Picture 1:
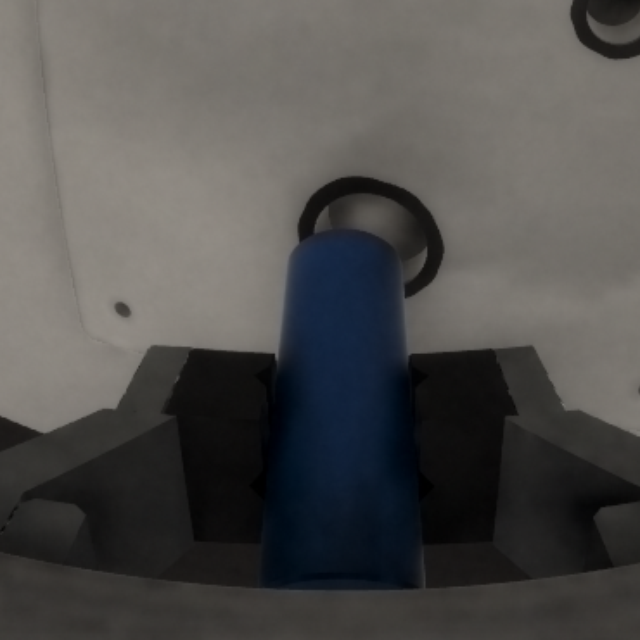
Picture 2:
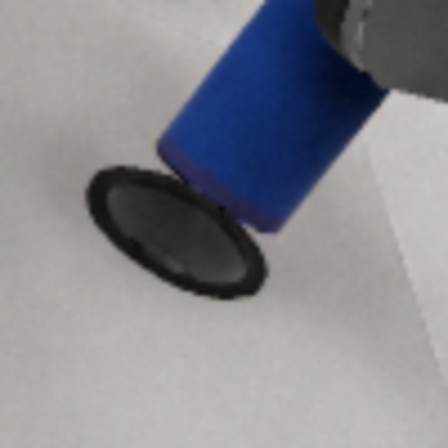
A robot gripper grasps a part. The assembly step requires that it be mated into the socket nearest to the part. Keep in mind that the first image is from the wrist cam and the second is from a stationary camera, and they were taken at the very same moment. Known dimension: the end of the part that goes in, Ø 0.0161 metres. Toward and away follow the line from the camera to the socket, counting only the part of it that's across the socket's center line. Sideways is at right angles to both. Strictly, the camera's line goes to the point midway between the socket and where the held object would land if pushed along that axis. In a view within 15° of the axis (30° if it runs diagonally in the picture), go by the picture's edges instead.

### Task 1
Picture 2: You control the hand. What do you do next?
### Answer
Swing the part's back end 5° to the left and 17° nearer to the camera, pivoting on its leading end. Shift the part 1.0 mm to the left and 1.8 mm further from the camera. Then push it straight in.
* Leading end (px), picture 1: [344, 268]
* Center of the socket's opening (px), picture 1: [369, 243]
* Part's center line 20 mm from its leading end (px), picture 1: [343, 379]
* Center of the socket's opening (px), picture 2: [178, 230]
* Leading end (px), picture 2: [214, 191]
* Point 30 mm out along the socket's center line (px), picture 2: [324, 2]
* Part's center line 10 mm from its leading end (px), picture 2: [272, 115]
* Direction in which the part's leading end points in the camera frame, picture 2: [-0.62, 0.76, 0.19]
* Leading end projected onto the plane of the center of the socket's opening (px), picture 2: [182, 241]
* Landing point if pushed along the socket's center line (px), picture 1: [356, 244]
